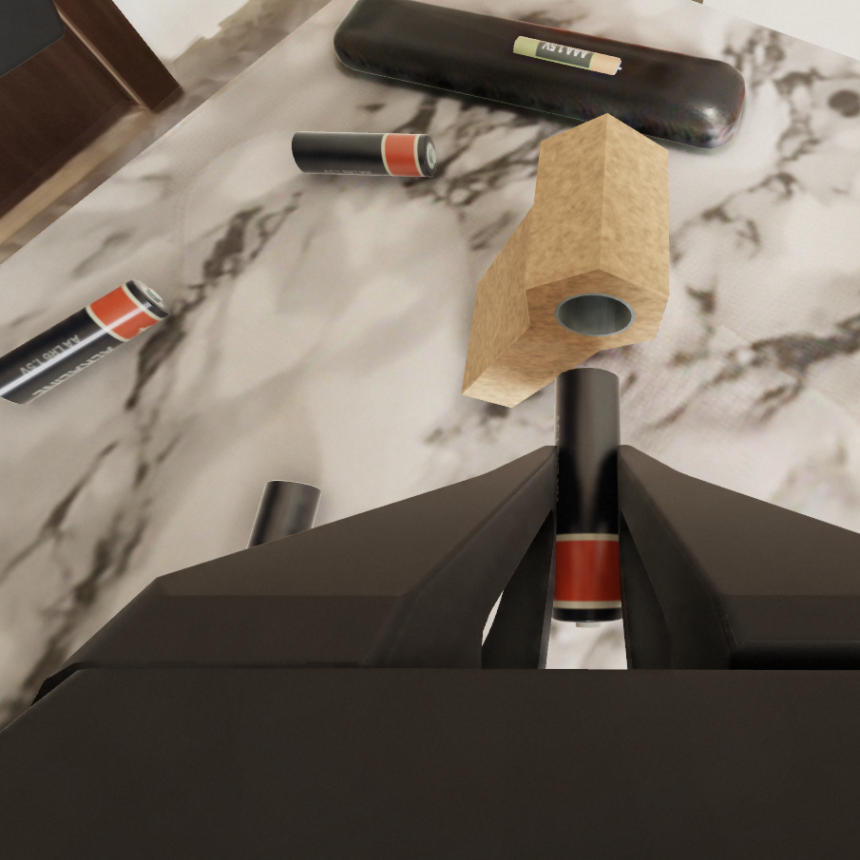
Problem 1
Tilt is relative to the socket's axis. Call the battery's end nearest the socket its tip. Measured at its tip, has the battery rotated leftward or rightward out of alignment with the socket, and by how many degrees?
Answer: Leftward, 3°
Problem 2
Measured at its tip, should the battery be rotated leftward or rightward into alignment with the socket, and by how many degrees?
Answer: Rightward, 3°
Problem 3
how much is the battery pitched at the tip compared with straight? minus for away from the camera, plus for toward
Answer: +4°
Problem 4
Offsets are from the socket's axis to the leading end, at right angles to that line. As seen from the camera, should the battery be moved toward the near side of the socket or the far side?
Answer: near
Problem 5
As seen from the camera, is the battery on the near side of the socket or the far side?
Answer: far
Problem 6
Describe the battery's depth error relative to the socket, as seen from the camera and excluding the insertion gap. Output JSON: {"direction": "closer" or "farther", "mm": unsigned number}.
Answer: {"direction": "farther", "mm": 9}
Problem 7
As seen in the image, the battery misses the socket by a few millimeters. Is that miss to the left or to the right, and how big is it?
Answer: To the left, 1 mm
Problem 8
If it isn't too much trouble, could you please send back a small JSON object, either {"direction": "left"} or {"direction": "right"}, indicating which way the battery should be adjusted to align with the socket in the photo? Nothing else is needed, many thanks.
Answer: {"direction": "right"}
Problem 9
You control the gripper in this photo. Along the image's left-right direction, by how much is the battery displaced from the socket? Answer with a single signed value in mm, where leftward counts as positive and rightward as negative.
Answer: +1 mm
